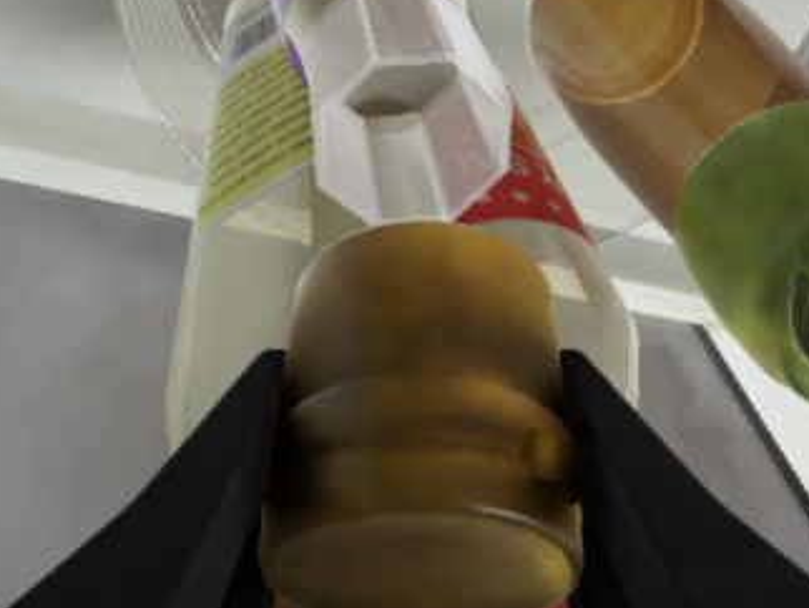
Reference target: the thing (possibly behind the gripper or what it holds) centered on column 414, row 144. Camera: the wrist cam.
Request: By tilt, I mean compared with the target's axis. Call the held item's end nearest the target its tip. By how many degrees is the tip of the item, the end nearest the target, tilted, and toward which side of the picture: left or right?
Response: 11.6° to the right
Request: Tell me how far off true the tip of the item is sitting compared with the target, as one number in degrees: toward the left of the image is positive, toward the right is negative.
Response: -11.6°
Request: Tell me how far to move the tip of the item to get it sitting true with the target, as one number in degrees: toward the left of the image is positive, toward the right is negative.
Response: 11.6°
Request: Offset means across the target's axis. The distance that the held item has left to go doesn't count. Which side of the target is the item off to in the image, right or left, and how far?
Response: Left, 4 mm
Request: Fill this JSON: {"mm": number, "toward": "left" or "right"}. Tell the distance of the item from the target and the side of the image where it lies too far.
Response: {"mm": 4, "toward": "left"}
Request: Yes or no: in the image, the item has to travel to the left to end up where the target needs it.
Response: No
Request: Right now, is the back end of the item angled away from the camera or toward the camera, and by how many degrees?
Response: Away from the camera, 11.9 degrees
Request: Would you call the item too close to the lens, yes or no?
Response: No
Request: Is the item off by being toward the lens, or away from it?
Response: Away from the lens, 18 mm.
